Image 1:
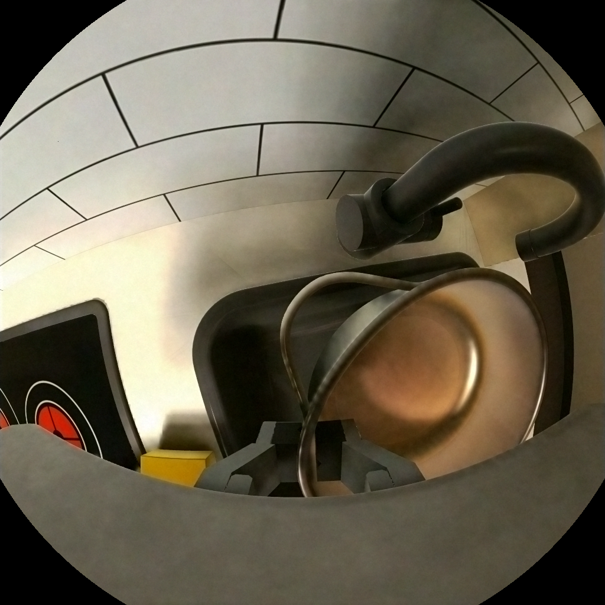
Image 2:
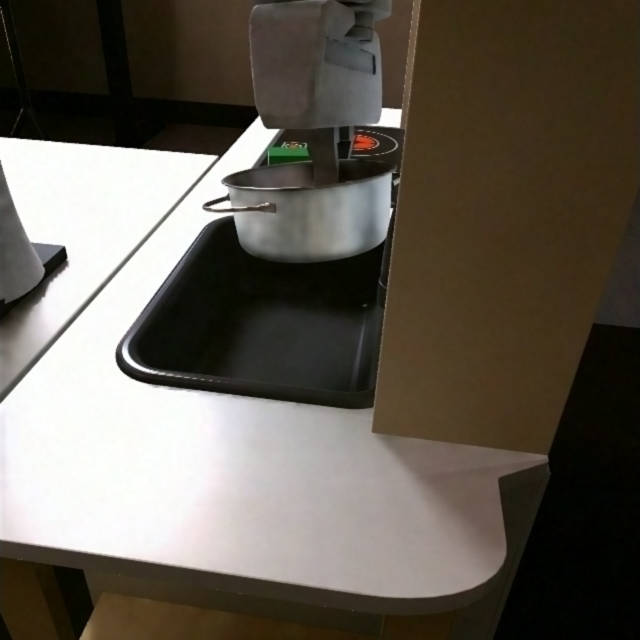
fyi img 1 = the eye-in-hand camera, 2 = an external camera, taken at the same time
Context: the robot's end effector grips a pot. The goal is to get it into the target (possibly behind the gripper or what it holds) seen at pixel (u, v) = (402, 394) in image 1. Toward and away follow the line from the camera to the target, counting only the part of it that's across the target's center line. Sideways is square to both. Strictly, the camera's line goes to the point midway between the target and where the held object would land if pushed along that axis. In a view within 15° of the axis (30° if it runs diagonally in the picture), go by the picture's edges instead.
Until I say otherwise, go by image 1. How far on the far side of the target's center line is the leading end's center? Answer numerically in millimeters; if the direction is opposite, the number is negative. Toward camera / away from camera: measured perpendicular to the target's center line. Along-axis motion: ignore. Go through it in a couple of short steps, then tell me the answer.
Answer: Image 1: leading end at [404, 385], target at [402, 394]
Image 2: leading end at [315, 245], target at [287, 284]
Let g be the gap along the axis, d the offset away from image 1's camera, and s the offset downward in image 1
s ≈ -5.4 mm
In image 1 it looks -0.9 mm out along the axis: 0.62 g + 0.78 d + 0.02 s = -0.9
In image 2 it looks 28.2 mm out along the axis: 0.87 g - 0.33 d + 0.37 s = 28.2
Solving: g = 26.4 mm, d = -22.0 mm
So: -22.0

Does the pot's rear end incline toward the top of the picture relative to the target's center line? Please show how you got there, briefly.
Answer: Leading end at [404, 385]
50 mm back along its center line: [457, 433]
If it were straight, that would be at [474, 408]
The difference has a component of 28.5 px toward the bottom of the picture
At about 2.63 px/mm, that's 28.5 / 2.63 = 10.8 mm
Its rear end leans asin(10.8 / 50) = 12° that way, so its leading end points toward the top of the picture
So: No

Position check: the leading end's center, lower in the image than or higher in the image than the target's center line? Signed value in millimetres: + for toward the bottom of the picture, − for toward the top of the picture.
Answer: -5.4

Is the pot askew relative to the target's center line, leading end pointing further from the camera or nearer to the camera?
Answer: Further
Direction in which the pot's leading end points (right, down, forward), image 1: [-0.06, -0.07, 1.00]
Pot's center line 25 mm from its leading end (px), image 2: [312, 211]
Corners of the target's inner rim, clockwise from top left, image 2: [222, 214], [402, 231], [390, 397], [116, 364]
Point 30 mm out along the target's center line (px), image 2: [287, 247]
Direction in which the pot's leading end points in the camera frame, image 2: [0.08, 0.92, 0.37]
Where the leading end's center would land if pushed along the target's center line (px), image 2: [313, 277]
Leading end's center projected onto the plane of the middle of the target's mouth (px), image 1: [380, 377]
